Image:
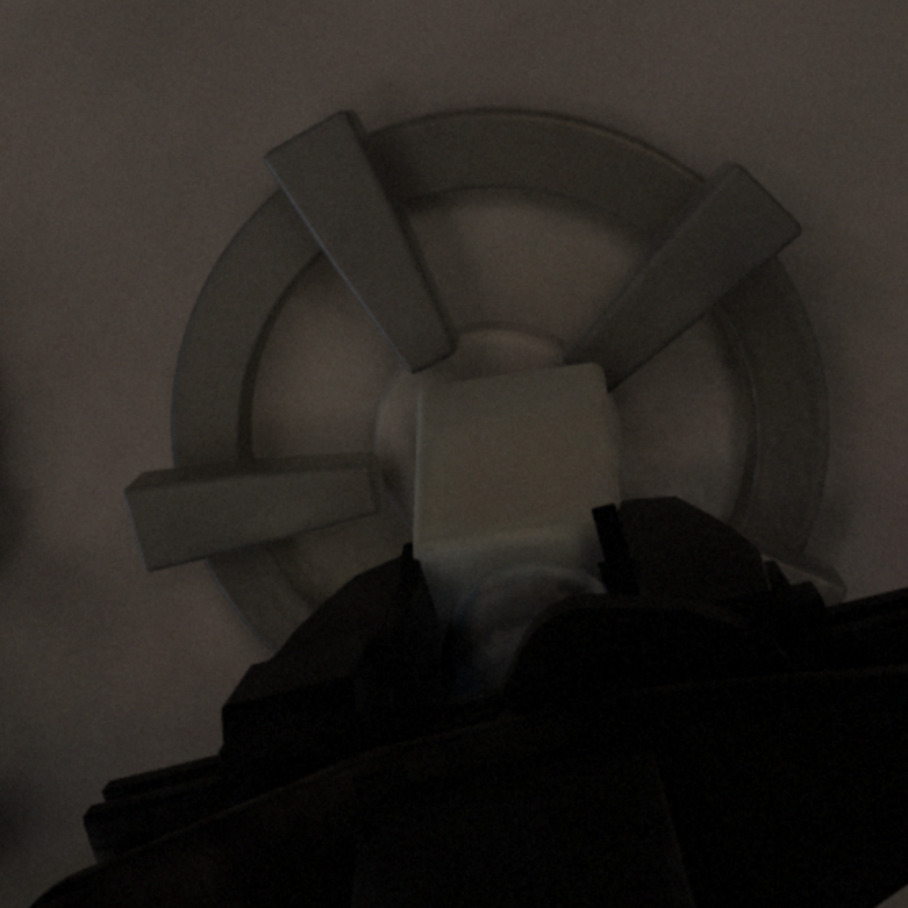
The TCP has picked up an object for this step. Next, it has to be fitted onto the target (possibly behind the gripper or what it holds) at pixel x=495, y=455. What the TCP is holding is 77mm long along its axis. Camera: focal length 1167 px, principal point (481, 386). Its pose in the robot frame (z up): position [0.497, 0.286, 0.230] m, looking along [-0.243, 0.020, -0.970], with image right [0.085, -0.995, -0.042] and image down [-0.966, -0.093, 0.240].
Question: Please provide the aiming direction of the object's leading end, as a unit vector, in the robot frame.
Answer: [0.14, 0.04, -0.99]
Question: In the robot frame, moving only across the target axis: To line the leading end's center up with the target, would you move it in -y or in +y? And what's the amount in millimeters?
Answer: 5 mm +y
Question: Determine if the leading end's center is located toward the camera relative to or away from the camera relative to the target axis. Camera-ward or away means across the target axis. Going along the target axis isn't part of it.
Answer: toward
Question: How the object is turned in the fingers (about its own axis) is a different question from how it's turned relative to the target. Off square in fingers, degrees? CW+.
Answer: +7°
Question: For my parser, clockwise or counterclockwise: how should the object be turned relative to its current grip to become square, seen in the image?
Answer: counterclockwise
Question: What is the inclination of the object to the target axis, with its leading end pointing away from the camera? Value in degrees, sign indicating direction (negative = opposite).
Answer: -8
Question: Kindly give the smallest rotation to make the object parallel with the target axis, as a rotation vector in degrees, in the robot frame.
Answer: [-2, 8, 0]
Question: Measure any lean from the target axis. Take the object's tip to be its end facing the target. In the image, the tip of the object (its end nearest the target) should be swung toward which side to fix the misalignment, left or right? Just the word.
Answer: right
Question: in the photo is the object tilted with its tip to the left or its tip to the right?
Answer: left
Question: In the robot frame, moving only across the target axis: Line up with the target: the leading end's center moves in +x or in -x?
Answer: -x
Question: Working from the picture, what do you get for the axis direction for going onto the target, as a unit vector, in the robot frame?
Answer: [0.00, 0.00, -1.00]
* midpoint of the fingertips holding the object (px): (533, 599)
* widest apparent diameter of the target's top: 183 px
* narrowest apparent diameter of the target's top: 172 px
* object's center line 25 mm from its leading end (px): (525, 523)
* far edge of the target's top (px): (490, 541)
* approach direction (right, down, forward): [0.04, -0.24, 0.97]
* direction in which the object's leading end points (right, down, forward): [0.01, -0.37, 0.93]
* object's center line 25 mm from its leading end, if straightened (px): (521, 503)
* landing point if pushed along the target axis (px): (522, 437)
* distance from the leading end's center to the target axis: 6 mm
